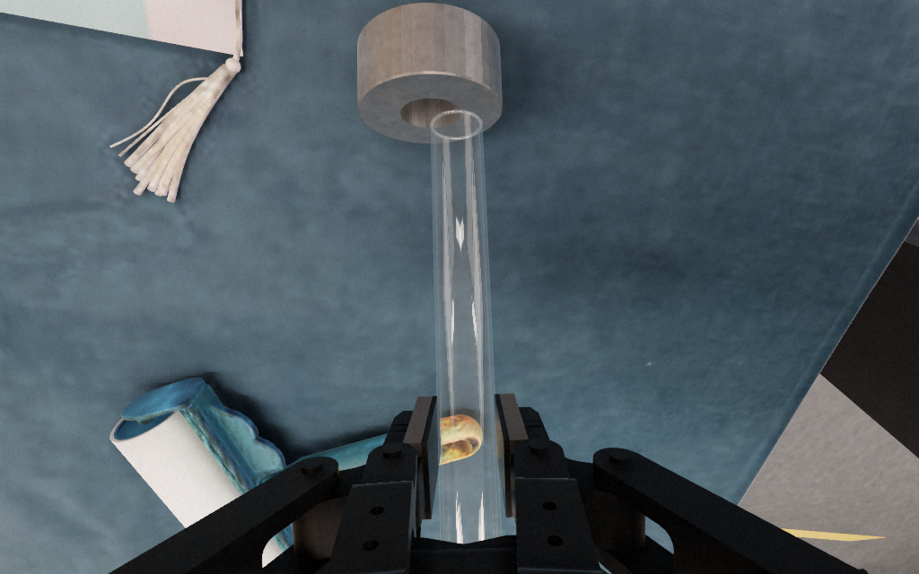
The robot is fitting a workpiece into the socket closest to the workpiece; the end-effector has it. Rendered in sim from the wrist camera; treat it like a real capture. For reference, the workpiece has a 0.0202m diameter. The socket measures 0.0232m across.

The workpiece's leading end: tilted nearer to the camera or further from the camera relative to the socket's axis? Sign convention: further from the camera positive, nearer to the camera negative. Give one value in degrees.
6

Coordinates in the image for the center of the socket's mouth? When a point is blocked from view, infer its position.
[430, 114]

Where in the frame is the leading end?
[456, 124]

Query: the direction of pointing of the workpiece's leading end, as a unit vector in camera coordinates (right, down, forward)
[-0.03, -0.98, 0.19]

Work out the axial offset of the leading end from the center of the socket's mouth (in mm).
3.6 mm

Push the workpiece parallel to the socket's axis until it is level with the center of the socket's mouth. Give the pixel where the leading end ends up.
[456, 115]

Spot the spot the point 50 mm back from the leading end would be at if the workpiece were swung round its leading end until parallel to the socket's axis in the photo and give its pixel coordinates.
[460, 252]

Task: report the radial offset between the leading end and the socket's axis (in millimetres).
9.7 mm
